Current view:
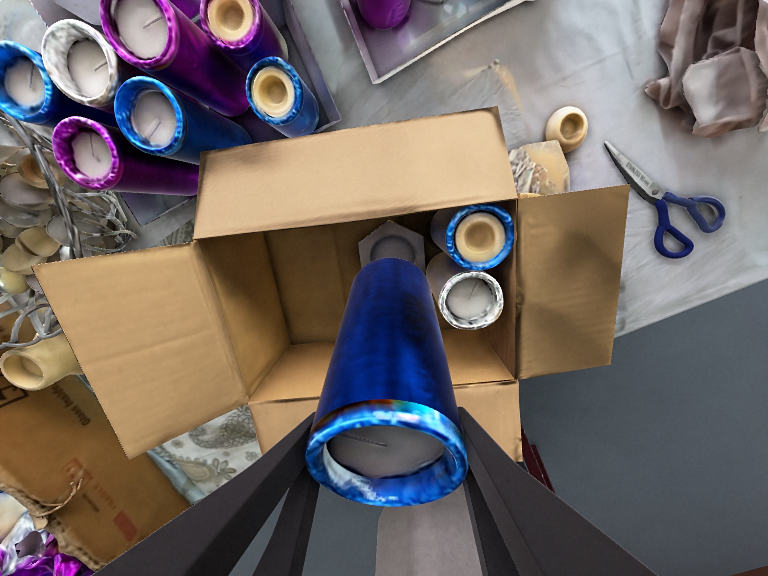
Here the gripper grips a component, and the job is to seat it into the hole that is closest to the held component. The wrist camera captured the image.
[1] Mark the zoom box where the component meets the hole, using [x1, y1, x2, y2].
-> [230, 170, 560, 500]
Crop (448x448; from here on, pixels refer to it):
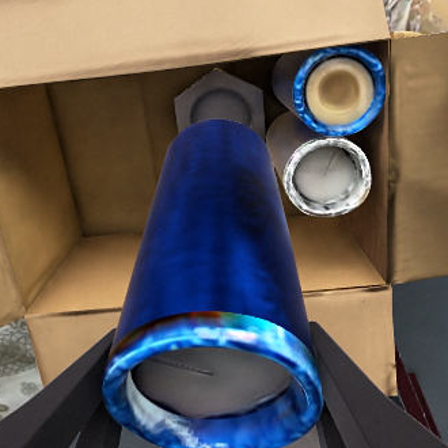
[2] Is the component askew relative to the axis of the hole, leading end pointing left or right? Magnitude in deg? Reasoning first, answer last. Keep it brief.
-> Leading end at (218,166)
50 mm back along its center line: (216,235)
If it were straight, that would be at (216,208)
The difference has a component of 0.4 px right
At about 2.78 px/mm, that's 0.4 / 2.78 = 0.1 mm
Its rear end leans asin(0.1 / 50) = 0° that way
Answer: 0 degrees
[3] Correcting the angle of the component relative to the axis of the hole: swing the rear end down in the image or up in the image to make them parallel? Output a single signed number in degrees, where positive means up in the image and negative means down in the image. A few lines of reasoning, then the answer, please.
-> Leading end at (218,166)
50 mm back along its center line: (216,235)
If it were straight, that would be at (216,208)
The difference has a component of 28.0 px down in the image
At about 2.54 px/mm, that's 28.0 / 2.54 = 11.0 mm
Its rear end leans asin(11.0 / 50) = 13° that way, so its leading end points up in the image
Answer: 13
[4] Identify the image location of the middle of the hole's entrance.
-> (220,120)
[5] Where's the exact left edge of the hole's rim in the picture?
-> (187,120)
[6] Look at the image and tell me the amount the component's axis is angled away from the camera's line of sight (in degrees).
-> 30 degrees
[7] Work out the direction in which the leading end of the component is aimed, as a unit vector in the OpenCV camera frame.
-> [0.03, -0.49, 0.87]
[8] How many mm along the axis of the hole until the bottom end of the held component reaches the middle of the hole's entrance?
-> Hard to tell when looking along the axis: about 105 to 136 mm. A look from the side would help.
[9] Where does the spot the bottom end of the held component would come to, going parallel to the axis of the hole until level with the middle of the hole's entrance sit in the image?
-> (220,119)
